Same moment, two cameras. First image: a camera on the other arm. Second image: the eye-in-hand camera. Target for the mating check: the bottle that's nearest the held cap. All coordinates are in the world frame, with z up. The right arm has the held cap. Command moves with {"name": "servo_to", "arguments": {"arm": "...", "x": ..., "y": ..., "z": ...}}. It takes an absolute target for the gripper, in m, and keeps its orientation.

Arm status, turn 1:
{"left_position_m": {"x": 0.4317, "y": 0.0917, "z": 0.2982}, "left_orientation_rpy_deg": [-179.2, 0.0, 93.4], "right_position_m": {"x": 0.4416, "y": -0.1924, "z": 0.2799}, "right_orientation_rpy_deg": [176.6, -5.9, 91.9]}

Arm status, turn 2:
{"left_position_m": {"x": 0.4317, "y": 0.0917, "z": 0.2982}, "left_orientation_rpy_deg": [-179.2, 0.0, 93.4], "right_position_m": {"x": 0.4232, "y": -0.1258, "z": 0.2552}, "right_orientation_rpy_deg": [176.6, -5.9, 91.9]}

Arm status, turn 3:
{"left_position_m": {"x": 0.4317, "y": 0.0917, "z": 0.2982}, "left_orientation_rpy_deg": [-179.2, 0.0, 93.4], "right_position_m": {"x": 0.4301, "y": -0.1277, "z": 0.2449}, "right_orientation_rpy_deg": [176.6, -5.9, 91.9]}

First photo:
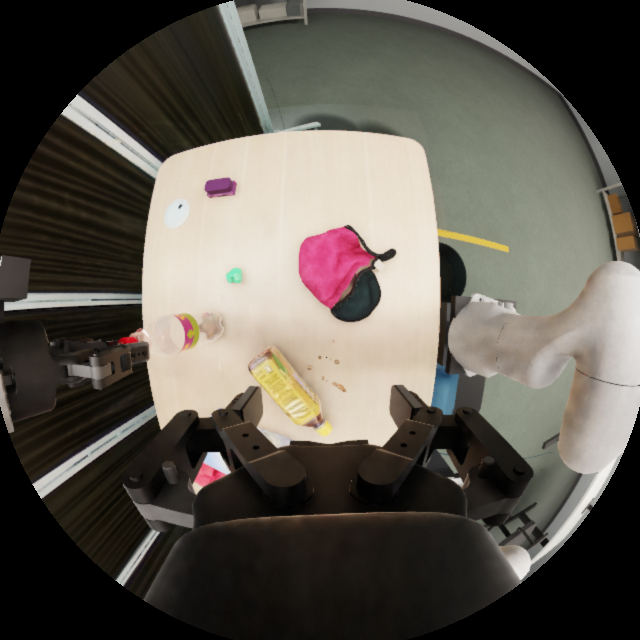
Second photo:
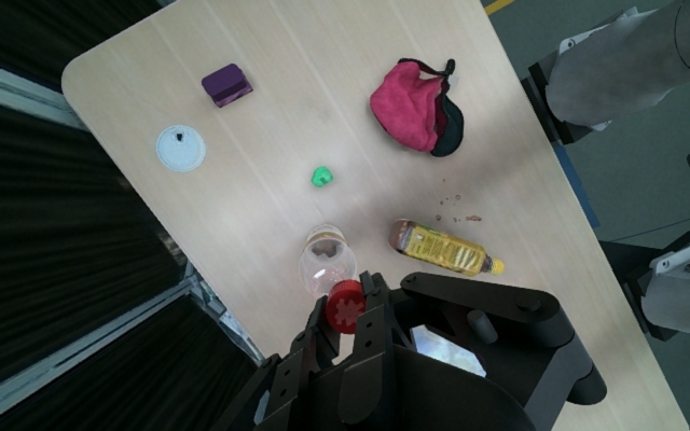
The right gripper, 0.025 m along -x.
{"name": "servo_to", "arguments": {"arm": "right", "x": 0.4051, "y": -0.1277, "z": 0.2449}}
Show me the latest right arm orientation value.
[176.6, -5.9, 91.9]
